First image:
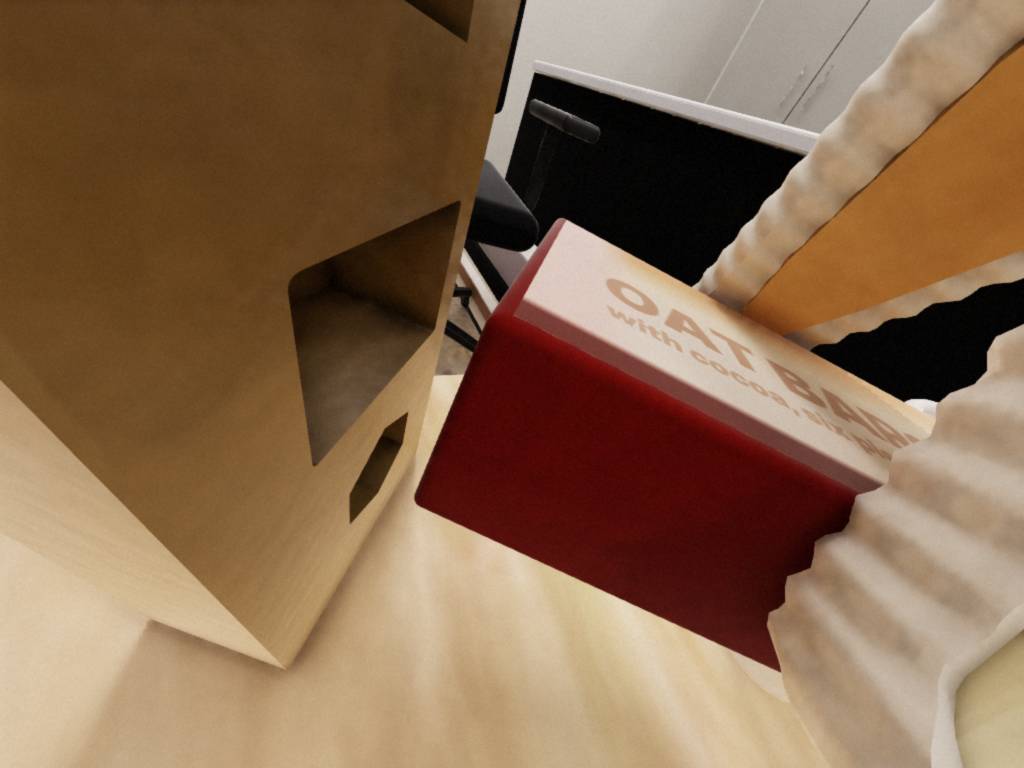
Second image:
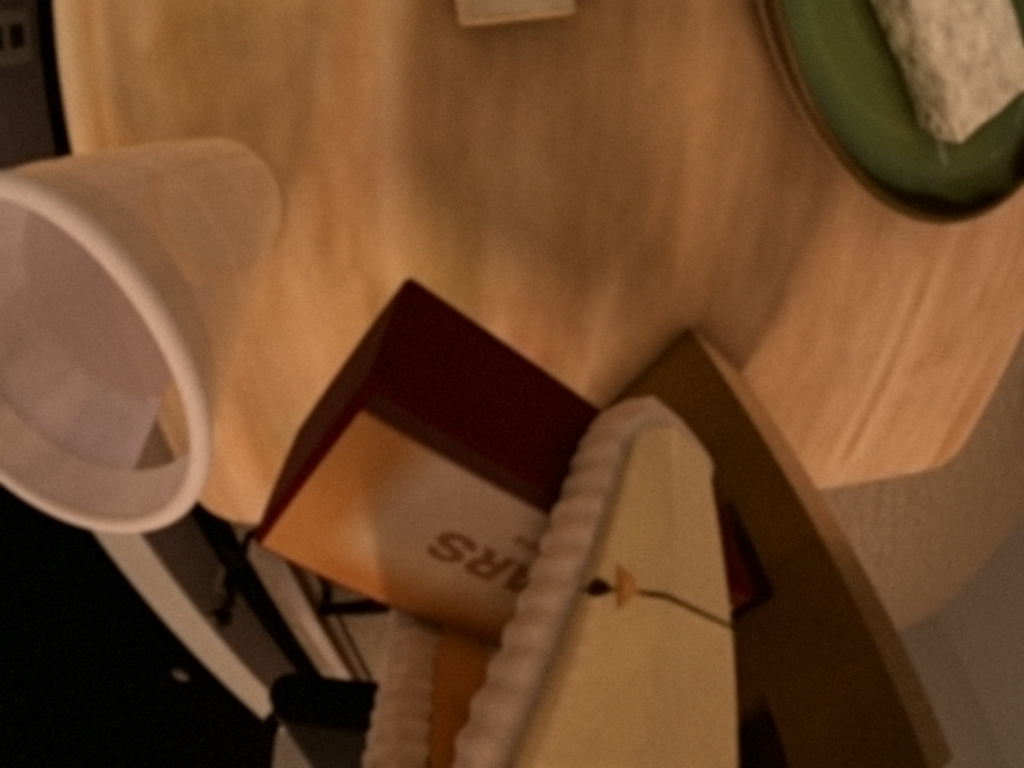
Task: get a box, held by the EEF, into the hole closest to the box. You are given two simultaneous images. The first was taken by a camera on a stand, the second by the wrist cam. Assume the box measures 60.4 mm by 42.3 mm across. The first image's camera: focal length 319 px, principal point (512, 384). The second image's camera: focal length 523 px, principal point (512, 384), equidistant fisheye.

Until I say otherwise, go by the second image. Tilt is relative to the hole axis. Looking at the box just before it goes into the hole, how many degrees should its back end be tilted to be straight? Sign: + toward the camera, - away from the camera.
+2°
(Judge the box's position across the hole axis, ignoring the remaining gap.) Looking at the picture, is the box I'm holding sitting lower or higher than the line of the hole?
lower
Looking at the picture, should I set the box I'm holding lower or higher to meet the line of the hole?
higher
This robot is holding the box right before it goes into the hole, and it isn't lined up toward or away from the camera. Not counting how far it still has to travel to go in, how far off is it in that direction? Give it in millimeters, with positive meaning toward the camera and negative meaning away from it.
+8.5 mm
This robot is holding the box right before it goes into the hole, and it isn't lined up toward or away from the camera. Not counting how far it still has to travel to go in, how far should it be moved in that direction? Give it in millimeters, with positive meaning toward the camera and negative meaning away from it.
-8.5 mm
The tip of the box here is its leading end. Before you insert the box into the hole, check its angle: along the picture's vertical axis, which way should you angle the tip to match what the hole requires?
Up
